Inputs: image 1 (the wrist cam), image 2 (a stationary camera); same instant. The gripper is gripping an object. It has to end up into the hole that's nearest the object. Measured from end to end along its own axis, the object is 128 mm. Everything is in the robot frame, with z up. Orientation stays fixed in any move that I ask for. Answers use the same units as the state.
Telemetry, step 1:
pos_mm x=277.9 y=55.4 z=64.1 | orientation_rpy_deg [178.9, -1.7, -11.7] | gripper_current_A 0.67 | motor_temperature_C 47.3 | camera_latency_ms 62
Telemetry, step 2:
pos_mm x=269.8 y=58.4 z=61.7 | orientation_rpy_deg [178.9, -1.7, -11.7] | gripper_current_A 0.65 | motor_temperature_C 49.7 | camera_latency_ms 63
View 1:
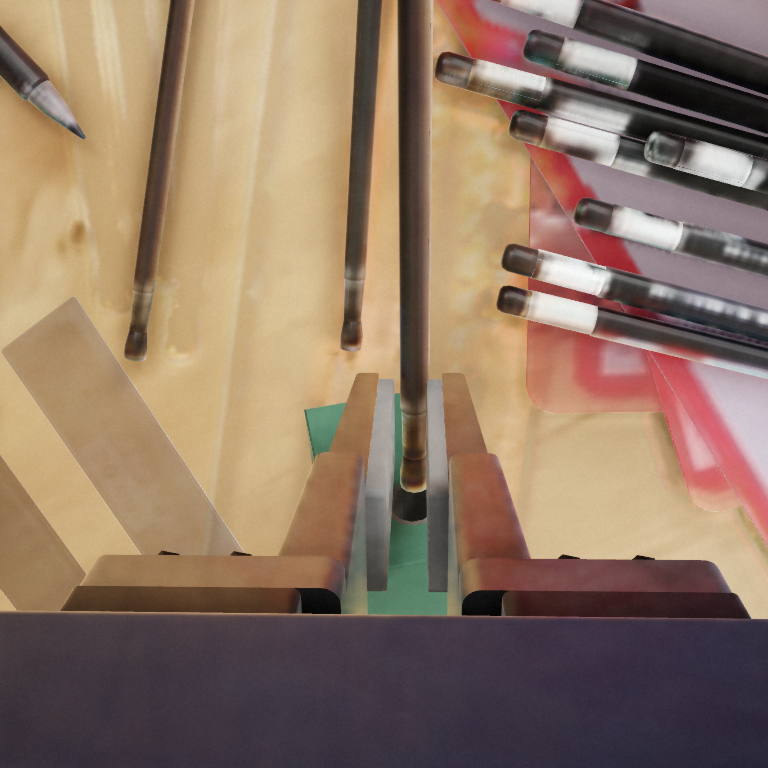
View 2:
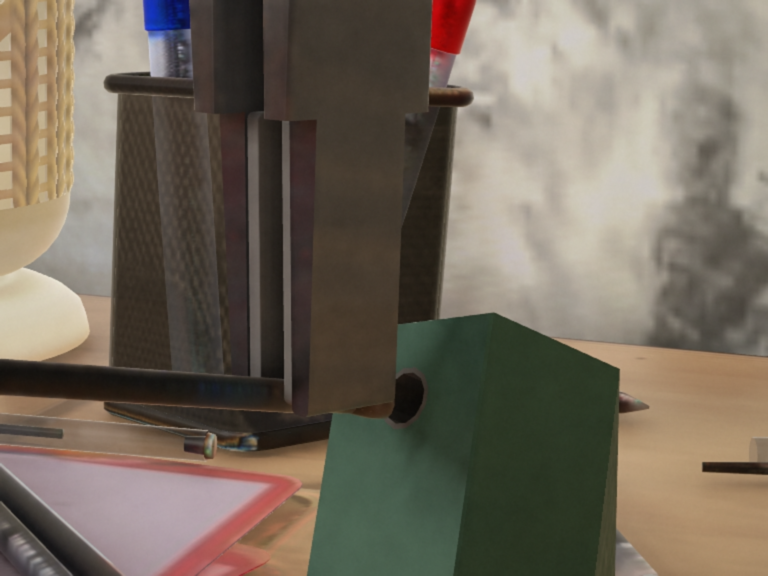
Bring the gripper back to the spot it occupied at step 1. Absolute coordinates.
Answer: x=277.9 y=55.4 z=64.1
